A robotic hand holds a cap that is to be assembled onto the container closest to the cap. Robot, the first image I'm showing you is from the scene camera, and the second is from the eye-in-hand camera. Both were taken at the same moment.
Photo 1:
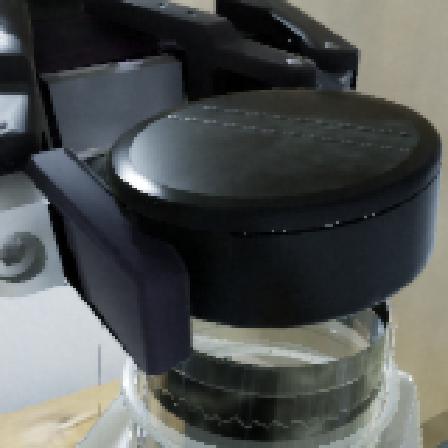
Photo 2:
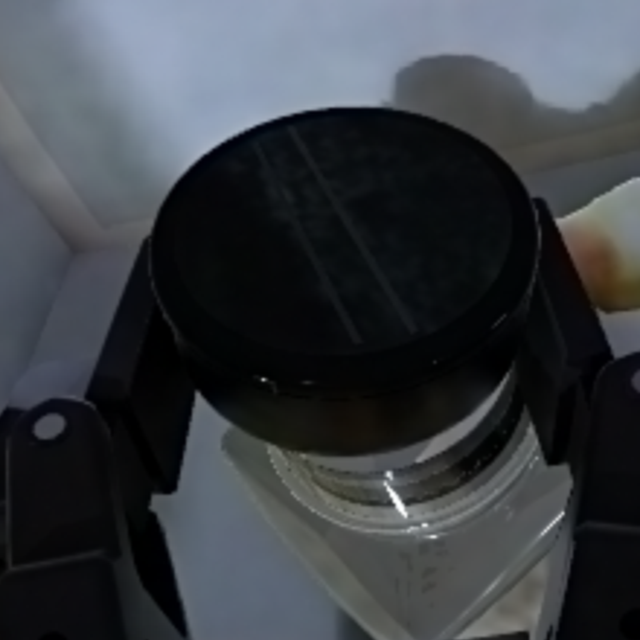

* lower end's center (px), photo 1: [287, 233]
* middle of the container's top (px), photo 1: [273, 297]
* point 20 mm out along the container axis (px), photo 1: [282, 200]
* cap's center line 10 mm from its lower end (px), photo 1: [282, 184]
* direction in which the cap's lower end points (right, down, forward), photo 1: [0.01, 0.83, 0.56]
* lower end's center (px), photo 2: [349, 303]
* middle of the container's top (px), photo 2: [379, 349]
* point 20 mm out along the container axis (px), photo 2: [344, 280]
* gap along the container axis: 13.6 mm
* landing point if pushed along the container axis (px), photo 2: [372, 348]
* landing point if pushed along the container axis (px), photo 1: [281, 297]
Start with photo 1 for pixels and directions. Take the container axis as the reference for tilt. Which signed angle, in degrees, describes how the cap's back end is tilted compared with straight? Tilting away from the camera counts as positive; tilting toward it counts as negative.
-10°
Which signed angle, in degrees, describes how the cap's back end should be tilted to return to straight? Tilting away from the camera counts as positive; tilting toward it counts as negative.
+10°
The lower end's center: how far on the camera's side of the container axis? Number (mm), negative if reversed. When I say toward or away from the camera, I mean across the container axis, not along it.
-0.4
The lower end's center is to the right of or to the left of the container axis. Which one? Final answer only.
right
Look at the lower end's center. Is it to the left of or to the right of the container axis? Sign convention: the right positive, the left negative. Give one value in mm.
1.4
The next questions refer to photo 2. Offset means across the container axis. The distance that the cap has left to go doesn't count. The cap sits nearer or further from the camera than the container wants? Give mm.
Further, 1.1 mm.
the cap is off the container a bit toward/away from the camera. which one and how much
away, 1.1 mm
